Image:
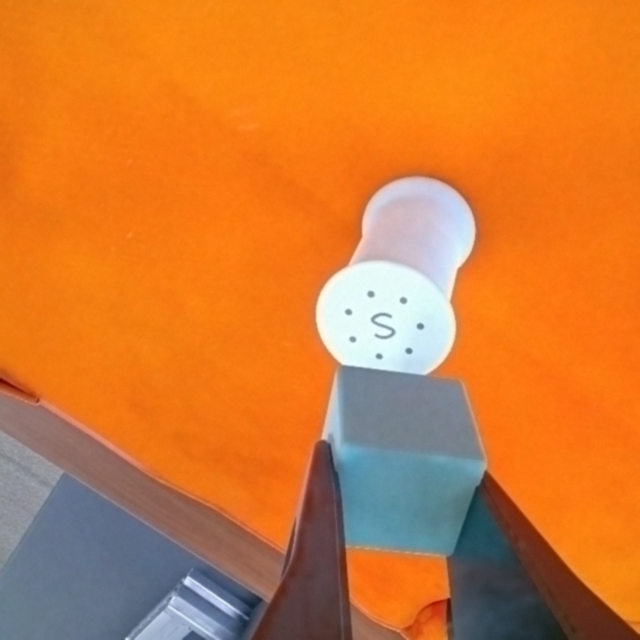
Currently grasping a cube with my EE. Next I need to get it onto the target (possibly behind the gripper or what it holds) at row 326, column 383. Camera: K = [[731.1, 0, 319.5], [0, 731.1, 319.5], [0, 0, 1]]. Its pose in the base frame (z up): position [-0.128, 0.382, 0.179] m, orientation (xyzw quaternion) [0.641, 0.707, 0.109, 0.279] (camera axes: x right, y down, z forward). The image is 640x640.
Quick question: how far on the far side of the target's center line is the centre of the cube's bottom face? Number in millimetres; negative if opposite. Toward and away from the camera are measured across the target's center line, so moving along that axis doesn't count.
8.1

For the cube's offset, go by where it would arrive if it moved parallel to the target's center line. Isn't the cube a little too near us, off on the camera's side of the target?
No

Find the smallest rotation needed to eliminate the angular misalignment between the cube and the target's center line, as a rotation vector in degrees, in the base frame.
[16, 0, 0]

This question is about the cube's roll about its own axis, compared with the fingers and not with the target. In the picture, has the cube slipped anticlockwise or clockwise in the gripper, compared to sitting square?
clockwise

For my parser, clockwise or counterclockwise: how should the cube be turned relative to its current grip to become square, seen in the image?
counterclockwise

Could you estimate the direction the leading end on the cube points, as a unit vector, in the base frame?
[0.01, -0.27, -0.96]

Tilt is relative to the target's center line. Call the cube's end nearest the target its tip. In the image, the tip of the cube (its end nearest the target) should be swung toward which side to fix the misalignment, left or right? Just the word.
right

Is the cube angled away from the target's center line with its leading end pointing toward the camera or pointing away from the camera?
away

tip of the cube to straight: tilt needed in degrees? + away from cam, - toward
-3°

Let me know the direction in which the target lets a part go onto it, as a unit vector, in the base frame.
[0.00, 0.00, -1.00]

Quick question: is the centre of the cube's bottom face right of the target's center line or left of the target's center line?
right

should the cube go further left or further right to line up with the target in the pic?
further left

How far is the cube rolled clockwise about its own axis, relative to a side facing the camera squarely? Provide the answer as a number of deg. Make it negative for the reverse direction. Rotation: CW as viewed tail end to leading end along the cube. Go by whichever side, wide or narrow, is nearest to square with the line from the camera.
19
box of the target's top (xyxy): [314, 263, 454, 384]
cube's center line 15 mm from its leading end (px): (396, 473)
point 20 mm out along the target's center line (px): (363, 382)
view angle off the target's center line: 33 degrees
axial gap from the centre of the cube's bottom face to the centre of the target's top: 17.7 mm
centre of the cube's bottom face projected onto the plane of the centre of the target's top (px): (402, 365)
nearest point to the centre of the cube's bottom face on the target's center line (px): (365, 375)
